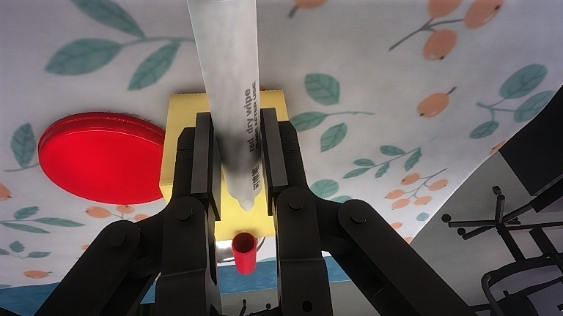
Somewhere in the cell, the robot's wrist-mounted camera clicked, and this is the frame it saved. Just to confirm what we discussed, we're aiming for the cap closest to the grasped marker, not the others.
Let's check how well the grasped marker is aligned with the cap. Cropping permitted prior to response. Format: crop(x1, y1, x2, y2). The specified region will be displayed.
crop(210, 160, 320, 270)
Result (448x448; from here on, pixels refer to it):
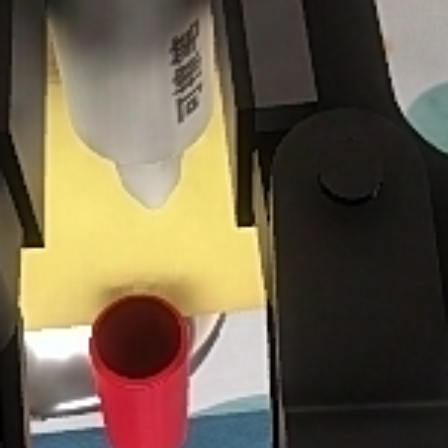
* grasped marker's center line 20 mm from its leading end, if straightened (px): (149, 119)
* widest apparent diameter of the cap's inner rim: 87 px
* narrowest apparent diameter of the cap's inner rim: 80 px
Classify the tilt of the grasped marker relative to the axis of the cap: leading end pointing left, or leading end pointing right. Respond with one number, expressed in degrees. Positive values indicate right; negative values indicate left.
+1.6
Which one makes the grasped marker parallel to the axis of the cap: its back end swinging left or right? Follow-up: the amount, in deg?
1.6 degrees right
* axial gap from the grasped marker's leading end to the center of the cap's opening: 34.2 mm
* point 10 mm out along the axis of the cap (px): (136, 309)
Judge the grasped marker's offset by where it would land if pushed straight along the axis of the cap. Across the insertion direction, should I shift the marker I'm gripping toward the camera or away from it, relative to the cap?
I should shift it toward the camera.
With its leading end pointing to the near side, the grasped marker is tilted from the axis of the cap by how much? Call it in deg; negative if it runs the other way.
-2.7
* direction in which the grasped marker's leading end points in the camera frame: [-0.03, 0.59, 0.81]
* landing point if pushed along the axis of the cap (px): (160, 311)
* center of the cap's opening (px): (138, 337)
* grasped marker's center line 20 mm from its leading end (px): (144, 126)
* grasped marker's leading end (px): (153, 201)
